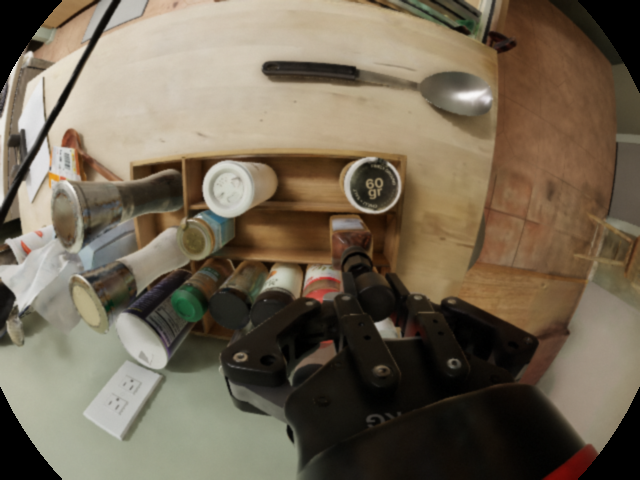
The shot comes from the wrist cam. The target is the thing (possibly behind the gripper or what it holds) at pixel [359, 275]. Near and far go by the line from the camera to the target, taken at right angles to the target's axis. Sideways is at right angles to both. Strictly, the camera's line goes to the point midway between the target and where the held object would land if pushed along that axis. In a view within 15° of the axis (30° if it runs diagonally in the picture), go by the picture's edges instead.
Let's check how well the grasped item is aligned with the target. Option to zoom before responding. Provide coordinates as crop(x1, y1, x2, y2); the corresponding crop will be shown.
crop(310, 230, 410, 330)
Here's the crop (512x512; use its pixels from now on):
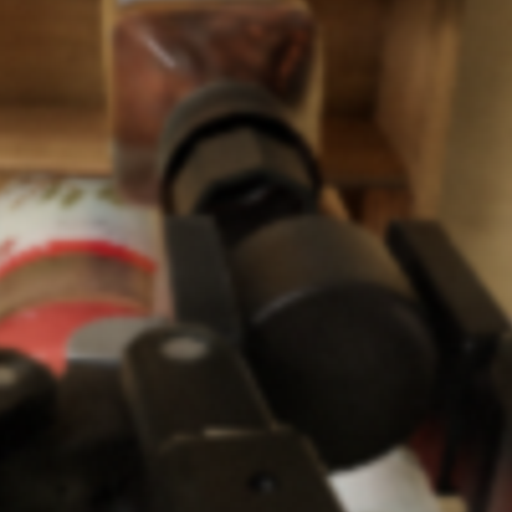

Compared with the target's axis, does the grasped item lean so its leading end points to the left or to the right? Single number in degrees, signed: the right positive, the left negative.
-0.4
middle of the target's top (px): x=253, y=234
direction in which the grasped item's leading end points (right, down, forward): [0.02, -0.27, 0.96]
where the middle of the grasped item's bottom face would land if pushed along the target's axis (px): x=280, y=237
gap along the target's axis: 21.4 mm
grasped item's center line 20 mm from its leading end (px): x=333, y=384
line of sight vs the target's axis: 26.1°
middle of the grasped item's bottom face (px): x=305, y=306
